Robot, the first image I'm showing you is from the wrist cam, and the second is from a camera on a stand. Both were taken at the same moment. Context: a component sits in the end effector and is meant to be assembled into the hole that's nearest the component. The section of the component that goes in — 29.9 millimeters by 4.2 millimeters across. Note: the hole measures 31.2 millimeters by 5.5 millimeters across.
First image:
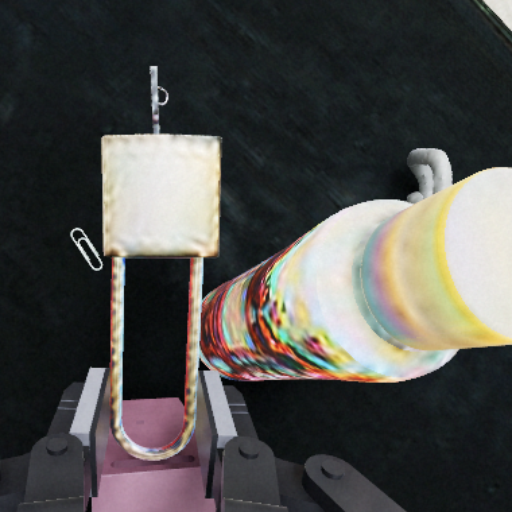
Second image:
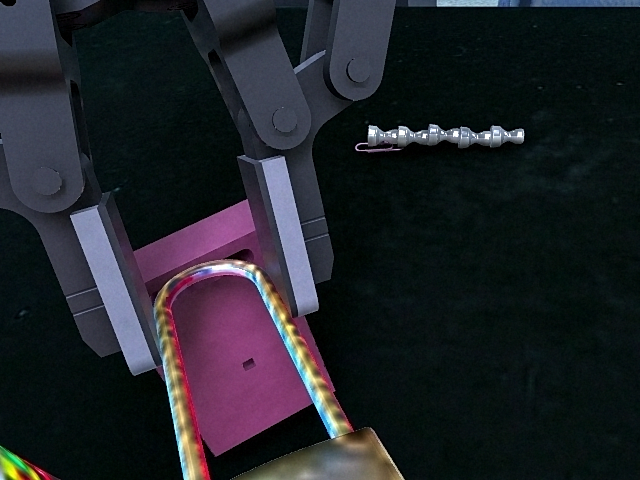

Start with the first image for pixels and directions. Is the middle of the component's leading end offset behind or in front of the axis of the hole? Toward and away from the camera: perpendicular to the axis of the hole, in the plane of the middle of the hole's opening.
In front
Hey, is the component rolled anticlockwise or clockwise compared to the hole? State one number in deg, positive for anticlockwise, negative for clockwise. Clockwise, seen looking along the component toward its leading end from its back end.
-10
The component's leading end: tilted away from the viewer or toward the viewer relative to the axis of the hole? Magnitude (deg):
2 degrees toward
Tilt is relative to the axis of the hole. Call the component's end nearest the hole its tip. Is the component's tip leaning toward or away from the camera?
It's leaning toward the camera.
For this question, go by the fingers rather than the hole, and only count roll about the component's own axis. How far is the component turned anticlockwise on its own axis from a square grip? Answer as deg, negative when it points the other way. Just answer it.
-2
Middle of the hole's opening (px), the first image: [153, 461]
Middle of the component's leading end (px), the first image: [152, 459]
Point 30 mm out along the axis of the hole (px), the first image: [153, 382]
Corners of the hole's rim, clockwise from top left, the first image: [110, 461], [192, 454], [196, 461], [110, 468]
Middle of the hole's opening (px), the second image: [203, 277]
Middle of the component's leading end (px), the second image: [201, 267]
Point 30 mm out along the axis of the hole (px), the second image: [228, 339]
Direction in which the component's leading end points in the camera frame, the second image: [-0.39, -0.46, 0.80]
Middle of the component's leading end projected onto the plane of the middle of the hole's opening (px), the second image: [199, 261]
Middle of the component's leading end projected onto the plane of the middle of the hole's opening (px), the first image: [152, 469]
